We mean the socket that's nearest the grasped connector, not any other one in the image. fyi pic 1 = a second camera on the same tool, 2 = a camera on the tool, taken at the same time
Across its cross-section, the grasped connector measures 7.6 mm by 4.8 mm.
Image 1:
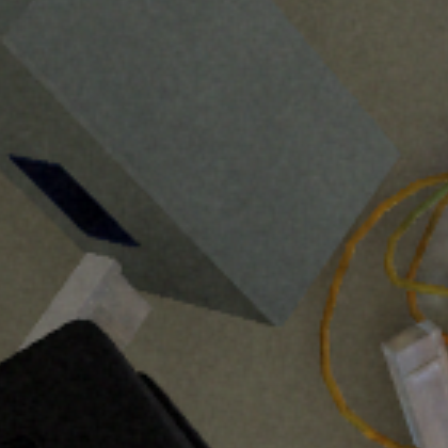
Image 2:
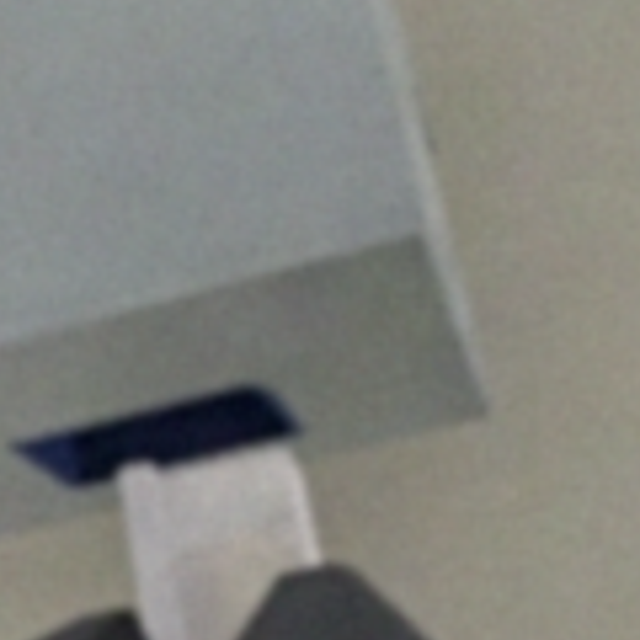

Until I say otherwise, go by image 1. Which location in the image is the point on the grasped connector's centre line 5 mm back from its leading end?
[95, 318]
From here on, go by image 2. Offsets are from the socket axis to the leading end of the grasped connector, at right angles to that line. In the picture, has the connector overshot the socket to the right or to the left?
It has overshot to the right.
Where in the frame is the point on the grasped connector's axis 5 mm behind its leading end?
[229, 568]
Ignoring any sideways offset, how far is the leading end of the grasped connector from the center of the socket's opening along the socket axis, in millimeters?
4.8 mm
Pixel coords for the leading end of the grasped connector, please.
[209, 464]
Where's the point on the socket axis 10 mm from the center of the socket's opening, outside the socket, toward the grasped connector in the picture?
[194, 623]
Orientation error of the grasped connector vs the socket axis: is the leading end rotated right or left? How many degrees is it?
0.4° left
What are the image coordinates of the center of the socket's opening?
[161, 439]
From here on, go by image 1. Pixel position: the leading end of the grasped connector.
[123, 277]
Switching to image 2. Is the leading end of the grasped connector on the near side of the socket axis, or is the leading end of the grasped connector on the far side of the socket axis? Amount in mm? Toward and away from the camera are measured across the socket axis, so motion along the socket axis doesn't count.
10.0 mm to the near side
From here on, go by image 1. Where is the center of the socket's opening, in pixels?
[74, 201]
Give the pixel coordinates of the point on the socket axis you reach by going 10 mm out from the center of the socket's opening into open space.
[16, 279]
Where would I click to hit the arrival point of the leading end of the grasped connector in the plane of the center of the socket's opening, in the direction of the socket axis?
[151, 239]
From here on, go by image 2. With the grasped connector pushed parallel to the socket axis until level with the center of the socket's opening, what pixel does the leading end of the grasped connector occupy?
[191, 367]
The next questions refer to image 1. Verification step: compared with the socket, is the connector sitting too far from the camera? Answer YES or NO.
NO
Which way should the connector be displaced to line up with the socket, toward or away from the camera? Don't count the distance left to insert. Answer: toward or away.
away
